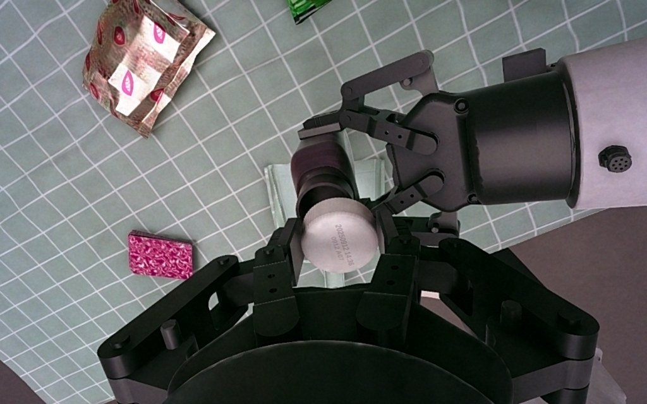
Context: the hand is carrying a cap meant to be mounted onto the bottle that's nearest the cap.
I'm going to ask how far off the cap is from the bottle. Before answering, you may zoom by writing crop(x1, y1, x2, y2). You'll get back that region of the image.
crop(290, 150, 430, 290)
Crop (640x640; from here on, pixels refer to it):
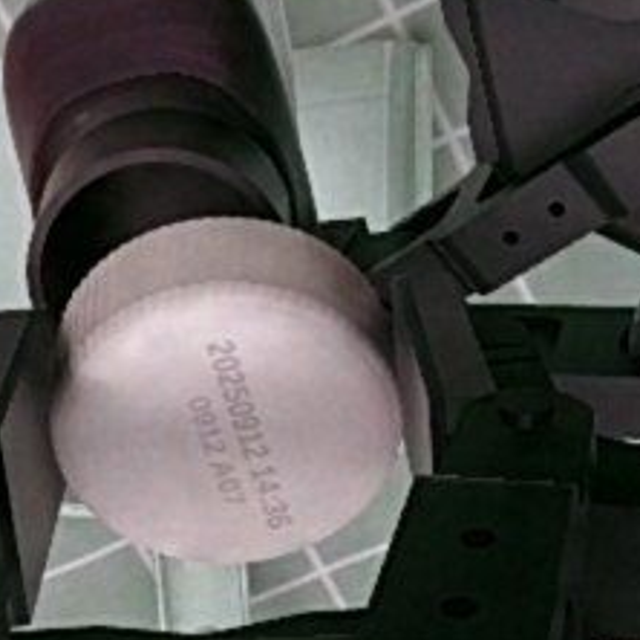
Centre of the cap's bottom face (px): [223, 357]
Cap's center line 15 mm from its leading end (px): [226, 437]
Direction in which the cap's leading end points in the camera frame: [0.02, -0.54, 0.84]
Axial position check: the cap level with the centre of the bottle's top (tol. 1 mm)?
No
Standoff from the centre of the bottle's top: 11 mm
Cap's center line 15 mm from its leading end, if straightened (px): [223, 416]
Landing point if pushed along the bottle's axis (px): [223, 320]
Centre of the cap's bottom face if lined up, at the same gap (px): [156, 312]
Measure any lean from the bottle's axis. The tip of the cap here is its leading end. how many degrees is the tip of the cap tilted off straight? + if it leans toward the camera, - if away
+11°
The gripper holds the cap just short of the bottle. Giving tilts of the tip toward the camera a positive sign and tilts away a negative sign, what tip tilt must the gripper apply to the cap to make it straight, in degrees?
-11°
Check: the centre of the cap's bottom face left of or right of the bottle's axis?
Right
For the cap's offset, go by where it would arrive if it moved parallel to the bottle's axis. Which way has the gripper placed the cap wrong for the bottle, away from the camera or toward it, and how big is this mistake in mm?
Away from the camera, 6 mm.
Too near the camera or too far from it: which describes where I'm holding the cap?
Too far from it.
